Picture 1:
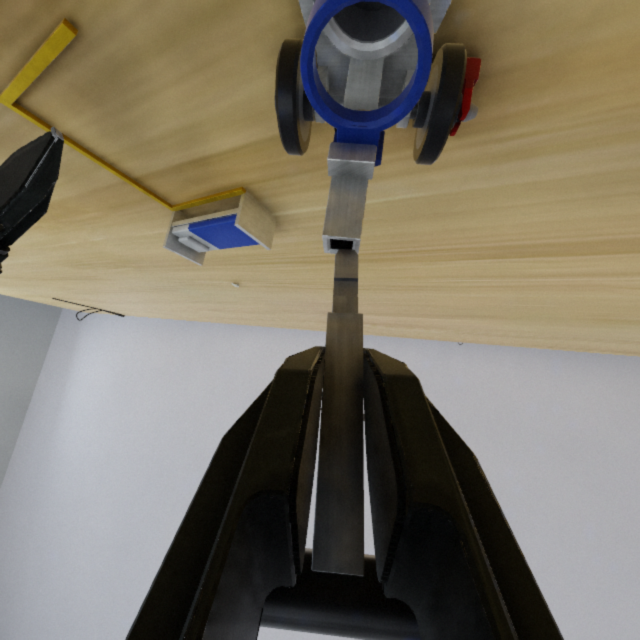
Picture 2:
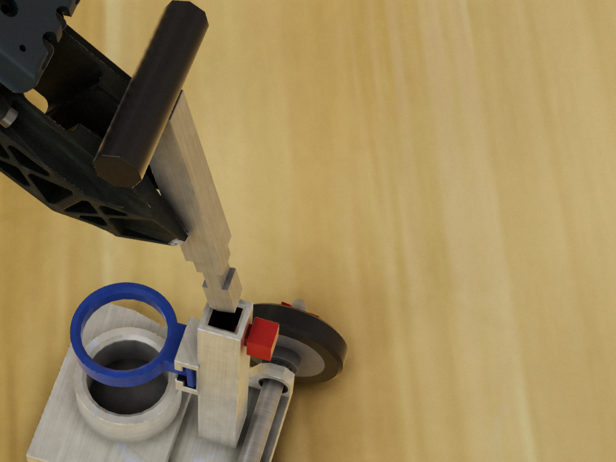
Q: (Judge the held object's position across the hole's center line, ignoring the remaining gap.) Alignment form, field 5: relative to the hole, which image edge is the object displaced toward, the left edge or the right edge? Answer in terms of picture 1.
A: Right edge
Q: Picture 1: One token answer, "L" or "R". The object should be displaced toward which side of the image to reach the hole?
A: L
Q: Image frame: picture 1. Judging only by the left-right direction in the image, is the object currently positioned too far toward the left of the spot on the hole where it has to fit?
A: No
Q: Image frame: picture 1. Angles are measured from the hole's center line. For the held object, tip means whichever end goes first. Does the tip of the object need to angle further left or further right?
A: Further right
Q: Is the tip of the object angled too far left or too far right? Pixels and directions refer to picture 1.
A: Too far left
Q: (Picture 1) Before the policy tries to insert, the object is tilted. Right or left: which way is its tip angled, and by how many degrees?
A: Left, 4.6 degrees
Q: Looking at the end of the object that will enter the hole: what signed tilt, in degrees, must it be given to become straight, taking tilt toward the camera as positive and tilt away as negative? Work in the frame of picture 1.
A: 15.3°
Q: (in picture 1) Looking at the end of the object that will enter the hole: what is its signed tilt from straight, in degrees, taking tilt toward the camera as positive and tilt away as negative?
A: -15.3°
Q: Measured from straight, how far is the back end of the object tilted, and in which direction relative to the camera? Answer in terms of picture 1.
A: 15.3°, toward the camera
